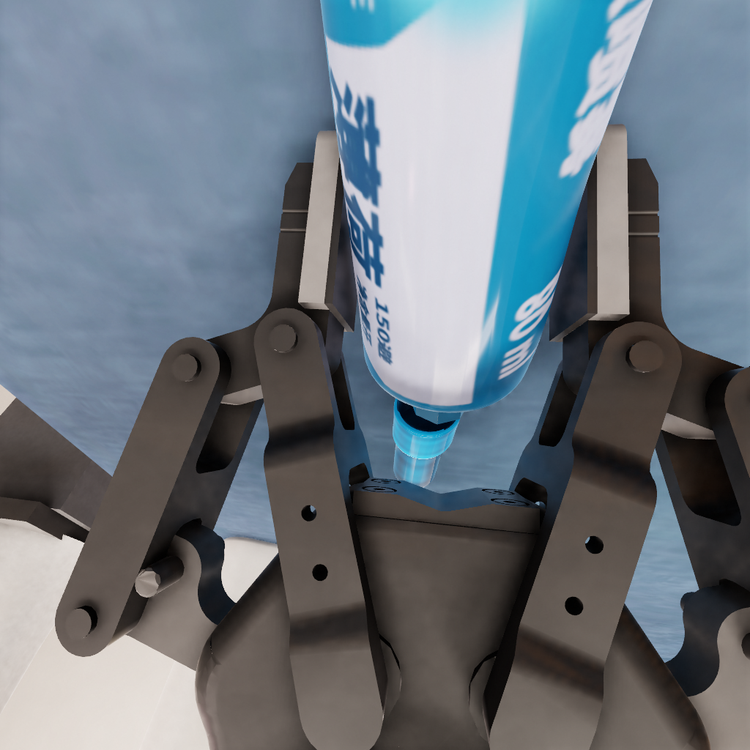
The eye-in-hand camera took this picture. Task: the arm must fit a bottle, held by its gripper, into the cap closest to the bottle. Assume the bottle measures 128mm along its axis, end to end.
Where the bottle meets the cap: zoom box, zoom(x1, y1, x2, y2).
zoom(310, 210, 580, 480)
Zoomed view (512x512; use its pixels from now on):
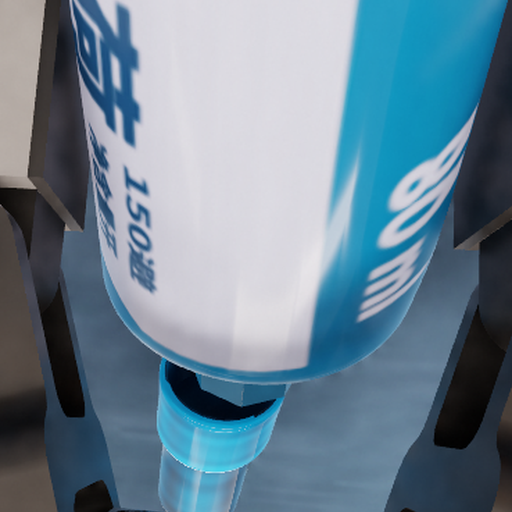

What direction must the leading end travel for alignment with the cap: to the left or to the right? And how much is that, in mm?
left, 3.1 mm

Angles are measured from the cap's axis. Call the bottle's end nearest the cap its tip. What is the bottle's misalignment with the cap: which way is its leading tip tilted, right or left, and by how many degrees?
Right, 5 degrees

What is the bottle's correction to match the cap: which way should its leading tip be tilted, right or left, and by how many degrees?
Left, 5 degrees

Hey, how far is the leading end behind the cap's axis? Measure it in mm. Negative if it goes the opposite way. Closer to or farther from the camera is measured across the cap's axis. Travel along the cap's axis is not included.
-1.7

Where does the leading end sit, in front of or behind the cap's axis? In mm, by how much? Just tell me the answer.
in front, 1.7 mm
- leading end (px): [244, 360]
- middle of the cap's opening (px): [223, 371]
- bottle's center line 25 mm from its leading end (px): [254, 256]
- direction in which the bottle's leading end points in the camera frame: [0.06, 0.64, 0.76]
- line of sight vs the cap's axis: 36°
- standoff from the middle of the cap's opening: 6.7 mm
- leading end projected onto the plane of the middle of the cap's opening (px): [239, 382]
